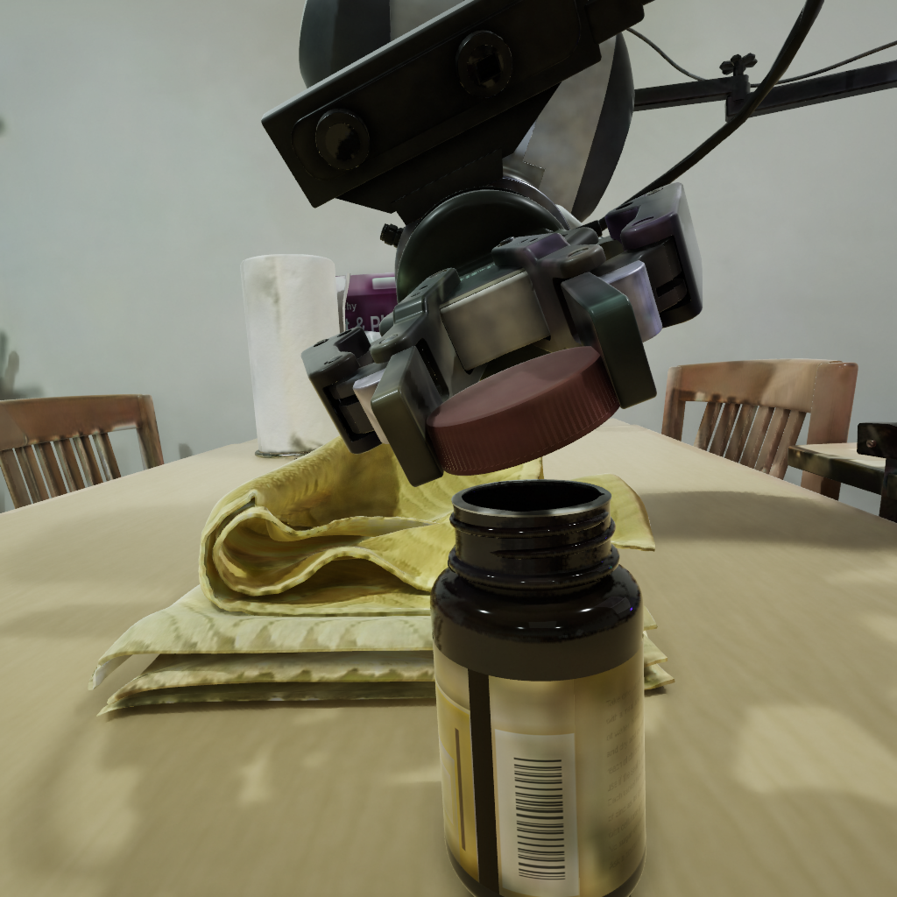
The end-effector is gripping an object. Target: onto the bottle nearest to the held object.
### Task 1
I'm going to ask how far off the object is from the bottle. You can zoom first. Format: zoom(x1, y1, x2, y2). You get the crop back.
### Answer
zoom(370, 250, 700, 580)
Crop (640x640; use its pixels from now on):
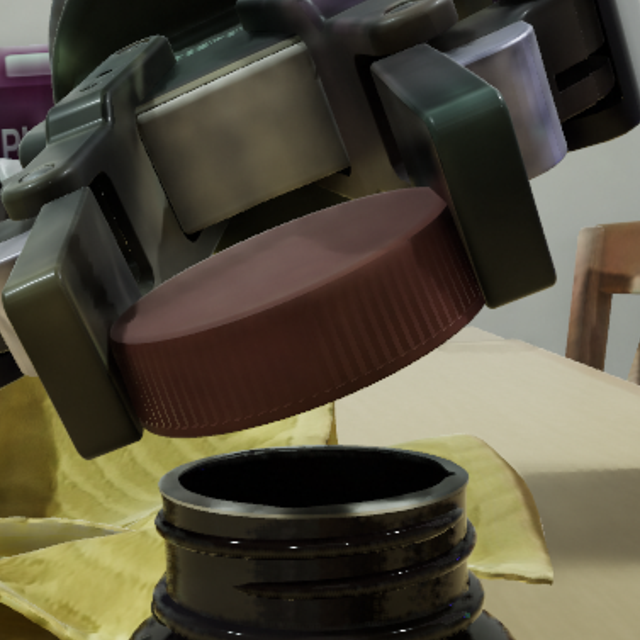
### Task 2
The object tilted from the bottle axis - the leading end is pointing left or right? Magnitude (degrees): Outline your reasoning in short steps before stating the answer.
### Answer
Leading end at (308, 347)
10 mm back along its center line: (275, 267)
If it were straight, that would be at (305, 258)
The difference has a component of 29.9 px left
At about 9.09 px/mm, that's 29.9 / 9.09 = 3.3 mm
Its tail end leans asin(3.3 / 10) = 19° that way, so its leading end points right
Answer: right, 19°
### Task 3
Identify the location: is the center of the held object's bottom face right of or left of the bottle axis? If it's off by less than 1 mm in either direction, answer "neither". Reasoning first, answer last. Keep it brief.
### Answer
Leading end at (308, 347), bottle at (310, 473)
Gap along the axis ≈ 14.5 mm
Pushed straight on, it lands at (313, 473)
Its miss has a component of 2.8 px right
Scale that way ≈ 8.83 px/mm
Offset = 2.8 / 8.83 = 0.3 mm
Answer: neither
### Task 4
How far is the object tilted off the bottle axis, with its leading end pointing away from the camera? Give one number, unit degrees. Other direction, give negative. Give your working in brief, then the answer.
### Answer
If it were straight, the object would be seen about 84° from end-on
It's seen about 74° from end-on
Its tail end leans 84 - 74 = 10° toward the camera, so its leading end points away from the camera
Answer: +10
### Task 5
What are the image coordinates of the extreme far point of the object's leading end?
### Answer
(297, 304)
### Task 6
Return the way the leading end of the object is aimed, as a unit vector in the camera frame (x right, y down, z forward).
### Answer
[0.40, 0.88, 0.25]
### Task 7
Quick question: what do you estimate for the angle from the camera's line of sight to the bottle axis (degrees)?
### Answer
78°
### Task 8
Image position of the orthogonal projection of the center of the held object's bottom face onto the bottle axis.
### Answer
(305, 347)
